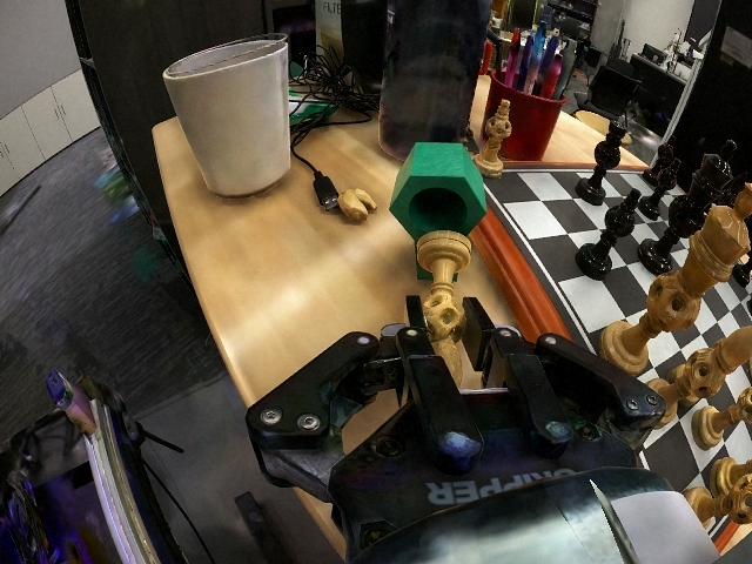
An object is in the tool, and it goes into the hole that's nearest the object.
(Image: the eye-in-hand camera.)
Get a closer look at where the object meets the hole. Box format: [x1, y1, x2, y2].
[350, 180, 590, 420]
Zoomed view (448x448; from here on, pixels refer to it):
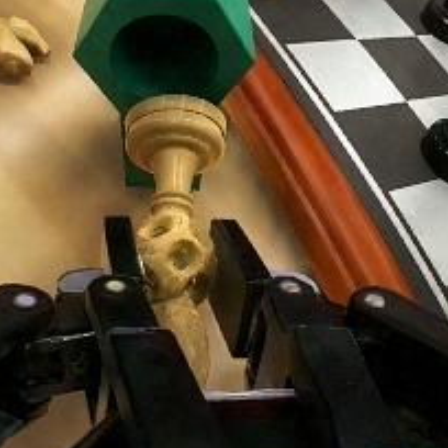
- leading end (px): (175, 125)
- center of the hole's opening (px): (163, 60)
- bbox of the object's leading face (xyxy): [124, 94, 226, 152]
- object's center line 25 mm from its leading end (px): (173, 198)
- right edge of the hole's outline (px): (219, 63)
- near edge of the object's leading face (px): (177, 94)
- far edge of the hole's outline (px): (162, 101)
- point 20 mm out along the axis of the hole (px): (160, 108)
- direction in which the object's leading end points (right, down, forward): [0.12, -0.88, 0.46]
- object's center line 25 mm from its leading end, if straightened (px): (171, 189)
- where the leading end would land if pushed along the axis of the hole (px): (175, 116)
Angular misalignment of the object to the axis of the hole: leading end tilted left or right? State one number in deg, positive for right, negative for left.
-2
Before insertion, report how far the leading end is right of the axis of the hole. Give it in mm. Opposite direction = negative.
4.4
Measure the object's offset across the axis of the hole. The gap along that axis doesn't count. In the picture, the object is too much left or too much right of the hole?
Too much right
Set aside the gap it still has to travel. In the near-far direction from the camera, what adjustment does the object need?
Move it nearer the camera.
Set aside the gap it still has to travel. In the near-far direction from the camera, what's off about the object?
It's too far from the camera.
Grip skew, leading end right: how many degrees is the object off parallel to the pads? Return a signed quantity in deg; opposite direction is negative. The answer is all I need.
5
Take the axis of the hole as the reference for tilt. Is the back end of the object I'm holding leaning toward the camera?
No.
